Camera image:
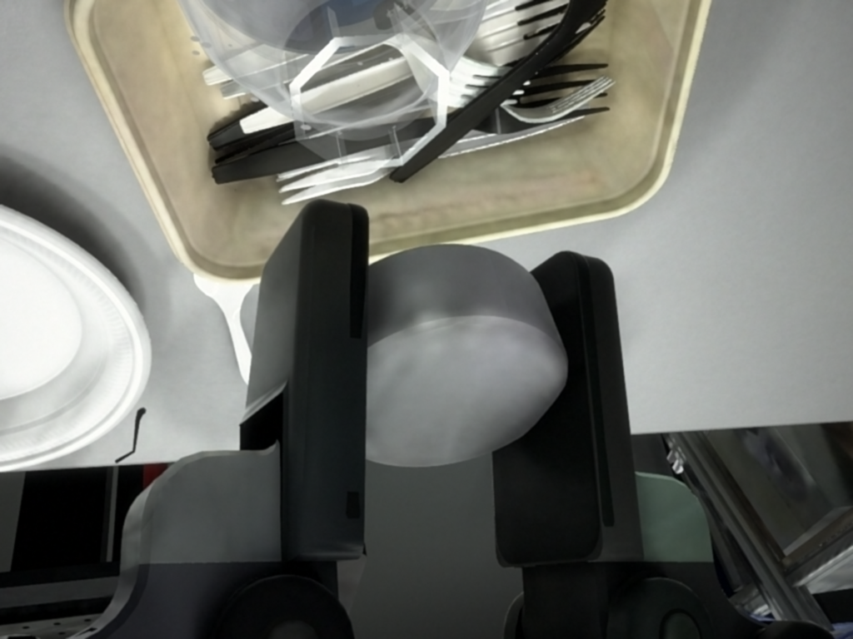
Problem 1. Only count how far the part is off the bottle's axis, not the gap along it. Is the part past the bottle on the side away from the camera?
Yes
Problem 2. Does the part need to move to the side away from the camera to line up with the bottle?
No
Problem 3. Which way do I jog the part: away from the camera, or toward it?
toward
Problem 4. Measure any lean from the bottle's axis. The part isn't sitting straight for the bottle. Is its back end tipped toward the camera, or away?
Toward
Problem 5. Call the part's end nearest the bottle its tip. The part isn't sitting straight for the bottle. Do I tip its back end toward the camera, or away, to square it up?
Away
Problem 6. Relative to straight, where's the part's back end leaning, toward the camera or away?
It's leaning toward the camera.
